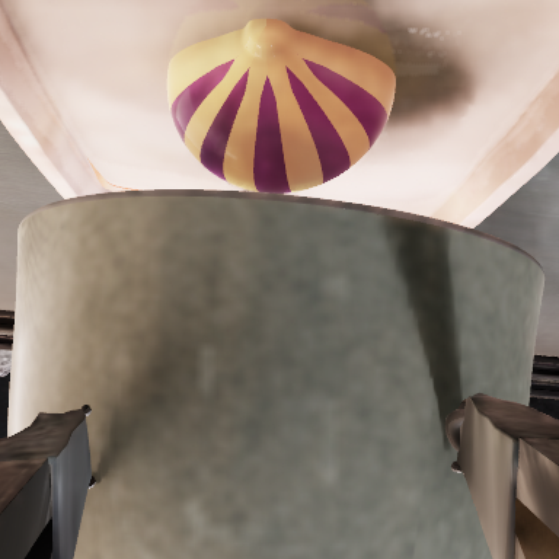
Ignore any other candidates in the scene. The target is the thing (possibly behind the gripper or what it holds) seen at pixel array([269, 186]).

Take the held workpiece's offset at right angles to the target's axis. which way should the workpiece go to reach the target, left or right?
left
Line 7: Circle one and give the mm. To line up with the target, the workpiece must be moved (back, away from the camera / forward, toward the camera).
Forward, toward the camera, 4 mm
